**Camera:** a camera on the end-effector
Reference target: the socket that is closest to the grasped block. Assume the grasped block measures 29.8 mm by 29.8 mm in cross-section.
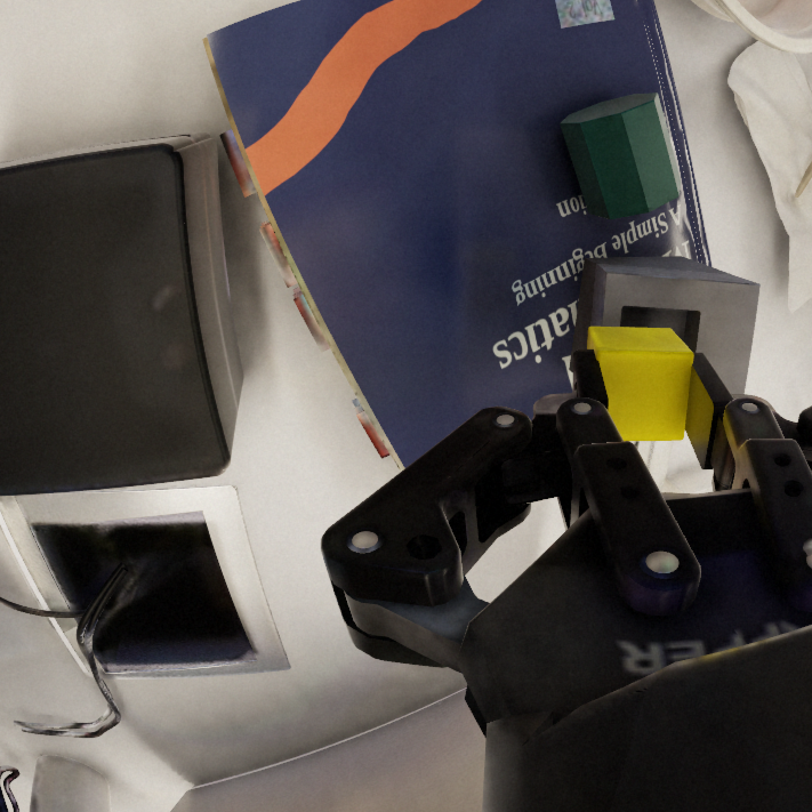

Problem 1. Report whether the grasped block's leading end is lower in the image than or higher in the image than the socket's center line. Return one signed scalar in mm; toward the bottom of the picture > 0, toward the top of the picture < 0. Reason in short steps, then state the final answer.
Leading end at (627, 366), socket at (657, 347)
Gap along the axis ≈ 12.7 mm
Pushed straight in, it lands at (621, 357)
Its miss has a component of 8.6 px toward the bottom of the picture
Scale that way ≈ 2.55 px/mm
Offset = 8.6 / 2.55 = 3.4 mm
Answer: 3.4

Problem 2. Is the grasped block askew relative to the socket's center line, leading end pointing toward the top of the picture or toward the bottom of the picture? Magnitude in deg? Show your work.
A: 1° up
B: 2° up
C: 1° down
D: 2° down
Leading end at (627, 366)
20 mm back along its center line: (637, 387)
If it were straight, that would be at (637, 384)
The difference has a component of 2.5 px toward the bottom of the picture
At about 2.95 px/mm, that's 2.5 / 2.95 = 0.8 mm
Its back end leans asin(0.8 / 20) = 2° that way, so its leading end points toward the top of the picture
Answer: B
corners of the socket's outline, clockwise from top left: (622, 305), (701, 310), (690, 387), (613, 384)
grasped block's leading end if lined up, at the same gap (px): (665, 356)
